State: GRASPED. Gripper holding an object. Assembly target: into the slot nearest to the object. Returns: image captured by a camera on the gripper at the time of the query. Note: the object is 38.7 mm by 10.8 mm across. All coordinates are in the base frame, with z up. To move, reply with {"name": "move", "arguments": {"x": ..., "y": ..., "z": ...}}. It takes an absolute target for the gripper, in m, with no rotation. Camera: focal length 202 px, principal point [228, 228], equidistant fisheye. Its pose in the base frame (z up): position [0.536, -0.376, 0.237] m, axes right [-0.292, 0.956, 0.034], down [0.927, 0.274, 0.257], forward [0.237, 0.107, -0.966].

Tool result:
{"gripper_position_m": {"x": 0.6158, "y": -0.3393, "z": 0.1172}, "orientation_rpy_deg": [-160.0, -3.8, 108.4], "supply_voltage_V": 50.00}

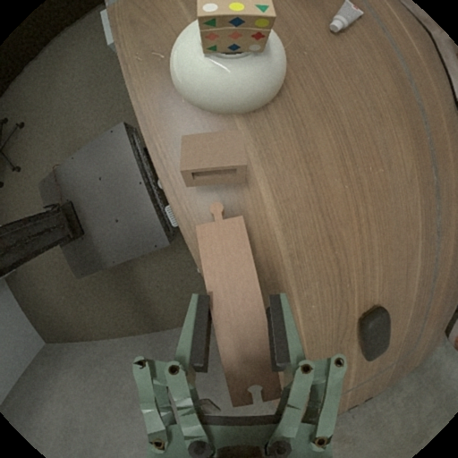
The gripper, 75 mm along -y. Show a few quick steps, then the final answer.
Now at {"x": 0.6158, "y": -0.3393, "z": 0.1172}
Move by {"x": 0.0000, "y": -0.0750, "z": 0.0000}
x: 0.6158 + 0.0000 = 0.6158
y: -0.3393 - 0.0750 = -0.4143
z: 0.1172 + 0.0000 = 0.1172
Answer: {"name": "move", "arguments": {"x": 0.6158, "y": -0.4143, "z": 0.1172}}
